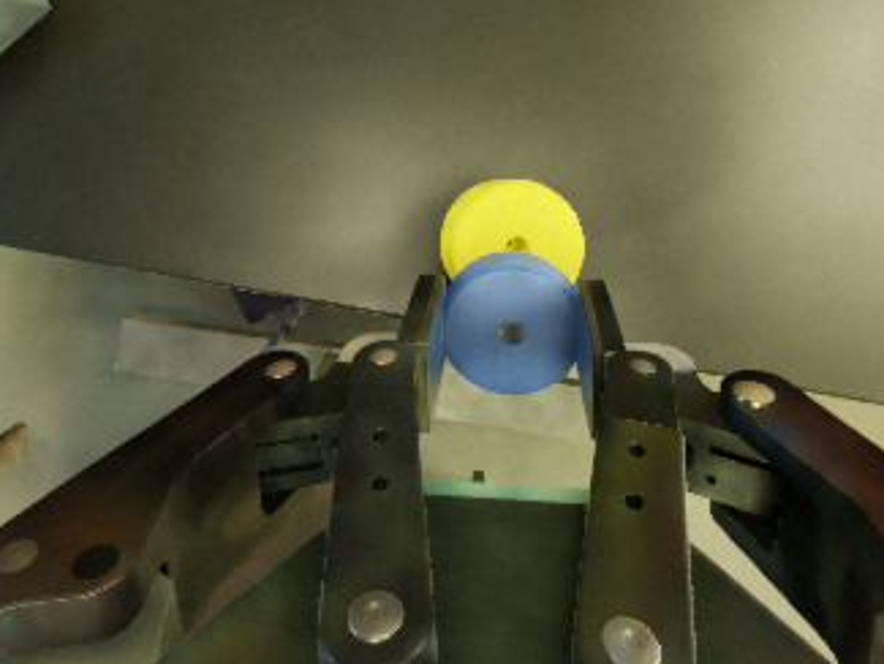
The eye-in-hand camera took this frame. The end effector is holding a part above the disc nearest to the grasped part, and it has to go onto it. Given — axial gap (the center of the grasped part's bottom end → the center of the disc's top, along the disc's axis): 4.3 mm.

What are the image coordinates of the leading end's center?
[511, 312]
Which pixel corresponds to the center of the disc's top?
[518, 249]
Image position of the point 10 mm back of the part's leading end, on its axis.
[511, 331]
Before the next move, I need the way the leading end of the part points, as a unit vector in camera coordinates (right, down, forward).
[0.09, -0.25, 0.96]
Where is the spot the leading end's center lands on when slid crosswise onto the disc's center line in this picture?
[519, 252]
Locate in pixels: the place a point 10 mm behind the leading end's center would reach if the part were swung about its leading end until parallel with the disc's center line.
[515, 324]
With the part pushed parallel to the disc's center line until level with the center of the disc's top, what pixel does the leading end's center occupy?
[509, 308]
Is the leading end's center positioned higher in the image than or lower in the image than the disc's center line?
lower
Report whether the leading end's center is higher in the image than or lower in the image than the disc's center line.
lower
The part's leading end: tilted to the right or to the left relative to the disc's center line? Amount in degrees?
6° right
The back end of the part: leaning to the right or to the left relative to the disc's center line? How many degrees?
6° left
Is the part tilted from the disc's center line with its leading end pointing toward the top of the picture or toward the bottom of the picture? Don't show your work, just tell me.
up
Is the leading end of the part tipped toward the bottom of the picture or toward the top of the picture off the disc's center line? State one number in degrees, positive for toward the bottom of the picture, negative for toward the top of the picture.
-12
